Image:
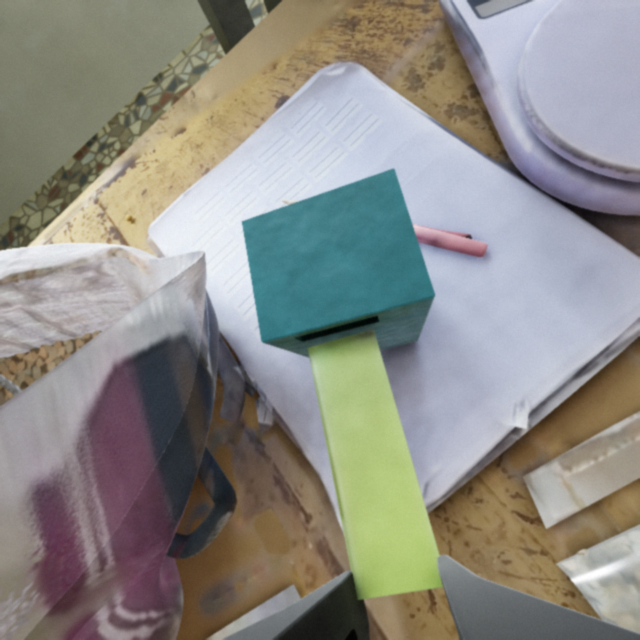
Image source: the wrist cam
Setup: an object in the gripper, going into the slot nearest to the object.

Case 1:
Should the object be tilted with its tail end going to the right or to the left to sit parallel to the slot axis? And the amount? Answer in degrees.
Left, 1°
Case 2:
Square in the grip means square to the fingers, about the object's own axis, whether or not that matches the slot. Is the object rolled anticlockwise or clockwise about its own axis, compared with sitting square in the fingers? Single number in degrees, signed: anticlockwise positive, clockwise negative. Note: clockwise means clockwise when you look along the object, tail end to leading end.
-2
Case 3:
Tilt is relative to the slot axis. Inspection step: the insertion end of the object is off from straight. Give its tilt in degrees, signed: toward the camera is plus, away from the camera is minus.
-9°
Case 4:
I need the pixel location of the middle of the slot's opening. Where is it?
(337, 329)
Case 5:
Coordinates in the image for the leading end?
(341, 340)
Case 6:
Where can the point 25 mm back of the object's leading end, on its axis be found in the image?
(357, 407)
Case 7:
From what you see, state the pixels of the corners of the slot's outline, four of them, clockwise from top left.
(293, 337), (377, 315), (379, 321), (302, 341)
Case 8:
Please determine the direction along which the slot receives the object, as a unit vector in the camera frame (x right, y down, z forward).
[-0.21, -0.94, 0.25]
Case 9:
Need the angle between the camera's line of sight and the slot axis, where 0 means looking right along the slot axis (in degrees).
78°
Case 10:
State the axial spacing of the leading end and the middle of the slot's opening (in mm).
4 mm
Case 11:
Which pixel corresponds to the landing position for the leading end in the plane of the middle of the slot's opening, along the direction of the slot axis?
(338, 330)
